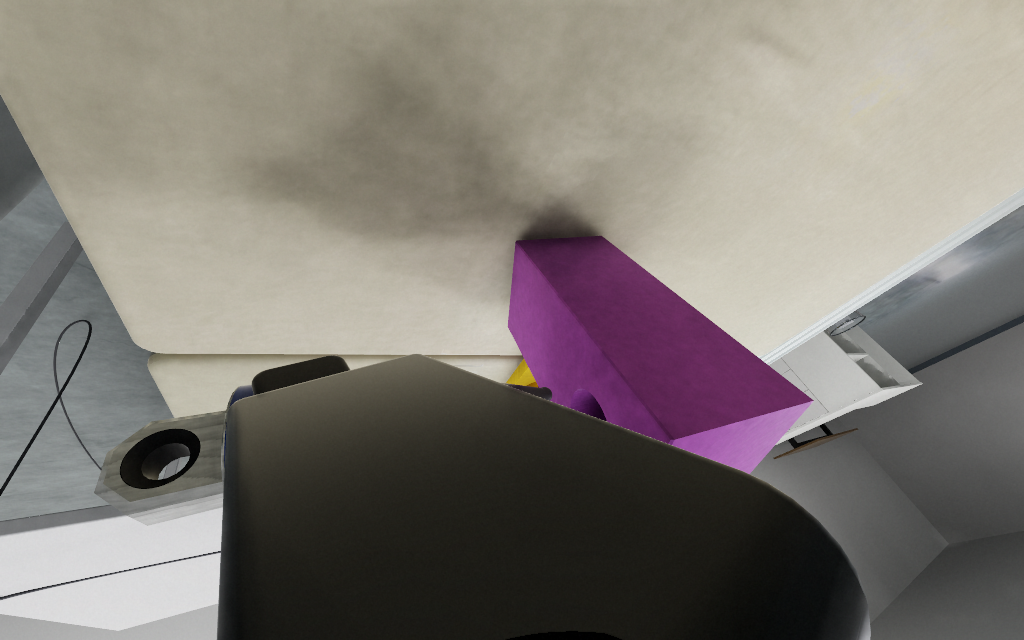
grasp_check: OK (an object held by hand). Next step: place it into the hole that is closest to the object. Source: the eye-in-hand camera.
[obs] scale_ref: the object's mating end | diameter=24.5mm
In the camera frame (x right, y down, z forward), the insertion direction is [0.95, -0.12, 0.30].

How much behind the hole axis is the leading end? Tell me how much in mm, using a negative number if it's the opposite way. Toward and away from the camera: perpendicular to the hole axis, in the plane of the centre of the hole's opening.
1.0
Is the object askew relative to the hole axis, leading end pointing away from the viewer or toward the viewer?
Away
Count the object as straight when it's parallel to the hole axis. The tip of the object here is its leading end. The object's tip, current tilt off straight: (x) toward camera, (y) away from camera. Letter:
y
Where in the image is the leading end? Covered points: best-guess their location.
[551, 393]
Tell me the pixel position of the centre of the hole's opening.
[588, 427]
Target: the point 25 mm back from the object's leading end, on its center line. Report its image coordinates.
[491, 405]
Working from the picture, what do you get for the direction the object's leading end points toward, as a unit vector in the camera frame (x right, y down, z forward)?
[0.90, -0.07, 0.44]
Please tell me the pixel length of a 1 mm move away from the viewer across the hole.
1.2
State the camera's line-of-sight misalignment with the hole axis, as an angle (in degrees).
64
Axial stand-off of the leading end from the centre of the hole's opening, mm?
11.4 mm
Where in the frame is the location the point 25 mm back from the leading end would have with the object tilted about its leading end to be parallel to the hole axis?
[489, 406]
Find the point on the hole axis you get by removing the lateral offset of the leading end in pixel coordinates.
[562, 434]
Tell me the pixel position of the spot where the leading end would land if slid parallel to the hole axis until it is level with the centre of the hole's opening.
[577, 388]
